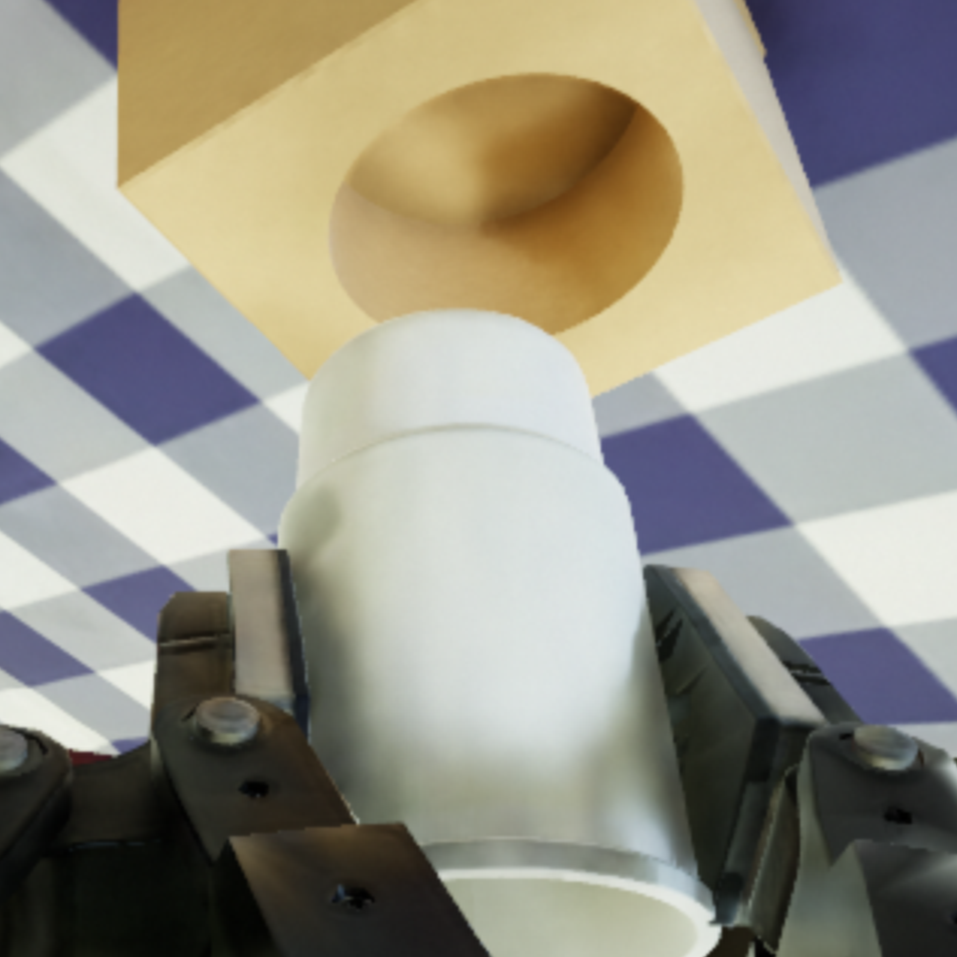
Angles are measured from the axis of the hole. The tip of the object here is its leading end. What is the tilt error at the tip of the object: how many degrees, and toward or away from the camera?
4.4° toward the camera
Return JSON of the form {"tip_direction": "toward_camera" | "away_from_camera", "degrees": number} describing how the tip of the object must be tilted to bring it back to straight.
{"tip_direction": "away_from_camera", "degrees": 4.4}
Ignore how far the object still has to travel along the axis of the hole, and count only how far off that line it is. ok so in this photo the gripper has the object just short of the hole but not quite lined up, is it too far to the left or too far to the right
too far to the left
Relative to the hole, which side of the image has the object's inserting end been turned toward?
Right
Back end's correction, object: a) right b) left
a
